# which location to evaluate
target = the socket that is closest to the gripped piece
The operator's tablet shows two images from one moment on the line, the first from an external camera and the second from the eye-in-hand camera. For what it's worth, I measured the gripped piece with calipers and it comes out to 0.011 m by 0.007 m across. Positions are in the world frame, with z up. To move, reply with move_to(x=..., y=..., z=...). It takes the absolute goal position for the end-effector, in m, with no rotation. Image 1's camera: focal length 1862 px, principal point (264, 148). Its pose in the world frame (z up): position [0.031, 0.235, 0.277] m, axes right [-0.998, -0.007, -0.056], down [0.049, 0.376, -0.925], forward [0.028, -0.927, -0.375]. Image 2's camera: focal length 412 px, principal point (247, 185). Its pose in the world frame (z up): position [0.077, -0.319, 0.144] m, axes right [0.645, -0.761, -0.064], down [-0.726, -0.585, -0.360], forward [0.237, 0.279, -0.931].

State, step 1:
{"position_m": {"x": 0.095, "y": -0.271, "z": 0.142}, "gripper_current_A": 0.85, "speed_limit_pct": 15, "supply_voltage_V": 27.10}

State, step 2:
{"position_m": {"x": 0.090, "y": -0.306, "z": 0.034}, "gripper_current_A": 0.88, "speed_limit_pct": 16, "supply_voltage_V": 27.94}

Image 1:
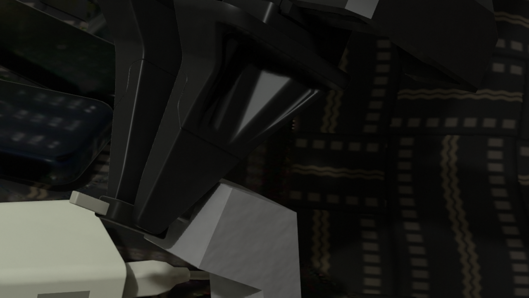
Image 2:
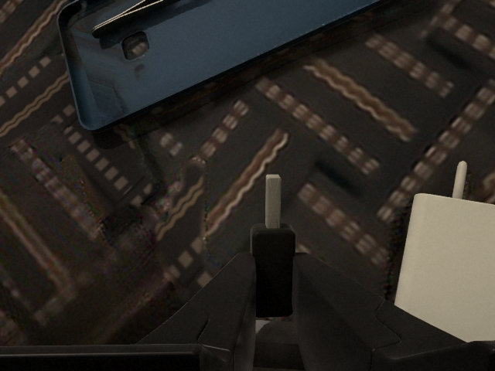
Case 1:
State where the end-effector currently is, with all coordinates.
{"x": 0.090, "y": -0.306, "z": 0.034}
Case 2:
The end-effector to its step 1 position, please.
move_to(x=0.095, y=-0.271, z=0.142)
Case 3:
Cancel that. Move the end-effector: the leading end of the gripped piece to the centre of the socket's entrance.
move_to(x=0.083, y=-0.314, z=0.039)
